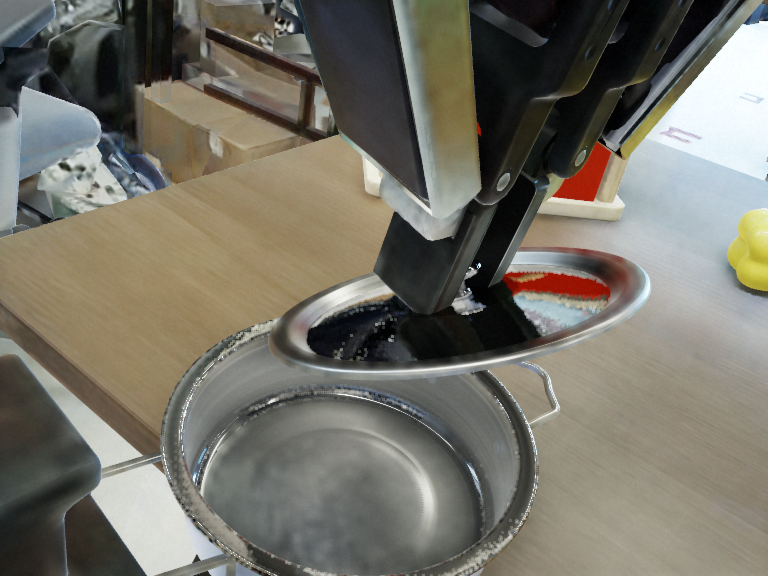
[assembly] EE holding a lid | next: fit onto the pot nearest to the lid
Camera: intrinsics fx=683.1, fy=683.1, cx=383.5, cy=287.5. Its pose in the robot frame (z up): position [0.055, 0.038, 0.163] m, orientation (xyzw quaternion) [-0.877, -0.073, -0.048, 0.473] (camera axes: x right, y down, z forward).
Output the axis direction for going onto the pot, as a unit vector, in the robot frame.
[0.00, 0.00, -1.00]
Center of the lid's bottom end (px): (453, 308)
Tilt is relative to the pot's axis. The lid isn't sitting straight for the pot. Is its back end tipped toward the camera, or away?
Away
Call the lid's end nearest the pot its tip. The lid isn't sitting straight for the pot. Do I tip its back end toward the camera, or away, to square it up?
Toward
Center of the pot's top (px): (355, 422)
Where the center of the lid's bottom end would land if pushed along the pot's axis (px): (432, 391)
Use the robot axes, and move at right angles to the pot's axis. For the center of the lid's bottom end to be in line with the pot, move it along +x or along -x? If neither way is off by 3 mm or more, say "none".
-x
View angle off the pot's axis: 45°
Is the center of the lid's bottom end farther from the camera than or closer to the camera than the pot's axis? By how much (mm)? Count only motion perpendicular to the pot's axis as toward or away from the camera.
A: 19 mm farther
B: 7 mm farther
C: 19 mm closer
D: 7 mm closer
A
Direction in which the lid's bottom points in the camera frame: [0.18, 0.95, 0.25]
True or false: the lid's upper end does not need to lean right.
false
